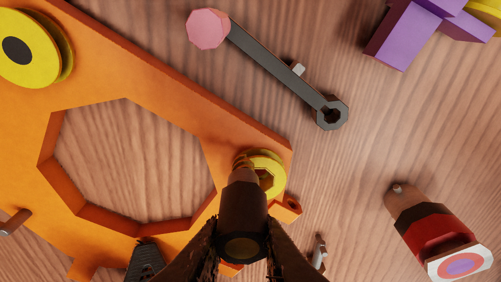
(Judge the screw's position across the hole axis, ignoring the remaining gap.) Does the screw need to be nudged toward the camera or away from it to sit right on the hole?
Away from it
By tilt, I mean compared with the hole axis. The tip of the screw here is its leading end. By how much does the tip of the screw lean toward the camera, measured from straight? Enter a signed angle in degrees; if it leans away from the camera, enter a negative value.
3°
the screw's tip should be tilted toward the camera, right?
no
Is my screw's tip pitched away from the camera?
No.
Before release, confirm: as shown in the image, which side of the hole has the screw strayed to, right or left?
Left
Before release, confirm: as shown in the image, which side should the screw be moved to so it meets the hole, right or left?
Right
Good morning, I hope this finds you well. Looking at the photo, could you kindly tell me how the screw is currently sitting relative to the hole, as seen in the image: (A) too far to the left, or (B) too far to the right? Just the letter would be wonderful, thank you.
A
